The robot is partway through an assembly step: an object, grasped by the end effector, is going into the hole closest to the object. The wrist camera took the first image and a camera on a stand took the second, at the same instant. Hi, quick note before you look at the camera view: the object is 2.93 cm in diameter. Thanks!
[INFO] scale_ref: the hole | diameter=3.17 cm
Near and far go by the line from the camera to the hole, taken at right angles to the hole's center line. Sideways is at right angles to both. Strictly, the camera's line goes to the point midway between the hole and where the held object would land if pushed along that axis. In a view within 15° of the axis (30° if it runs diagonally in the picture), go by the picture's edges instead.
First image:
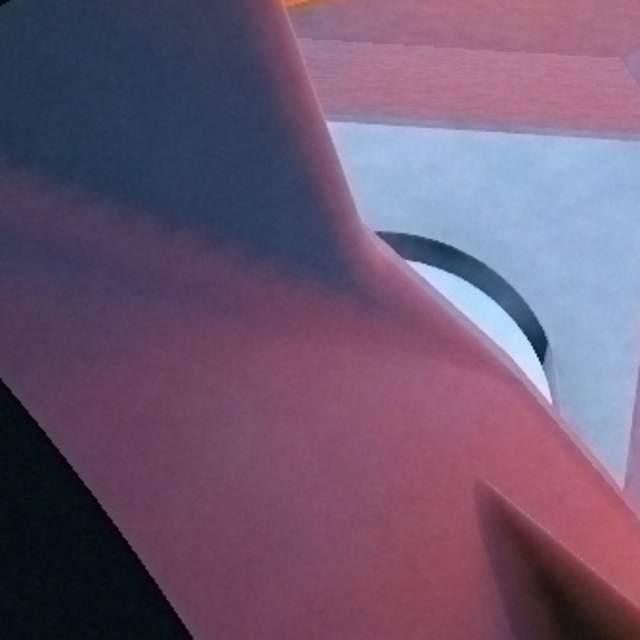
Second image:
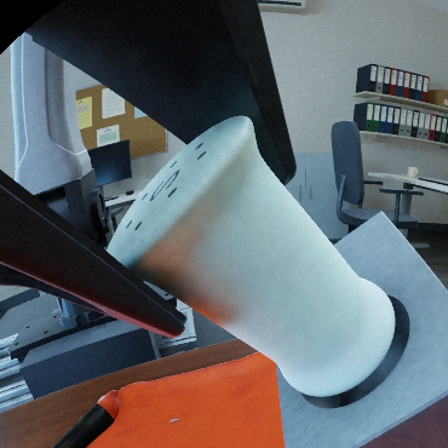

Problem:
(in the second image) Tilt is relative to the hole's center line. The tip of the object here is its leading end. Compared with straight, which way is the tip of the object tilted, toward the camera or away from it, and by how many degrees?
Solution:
Away from the camera, 12°
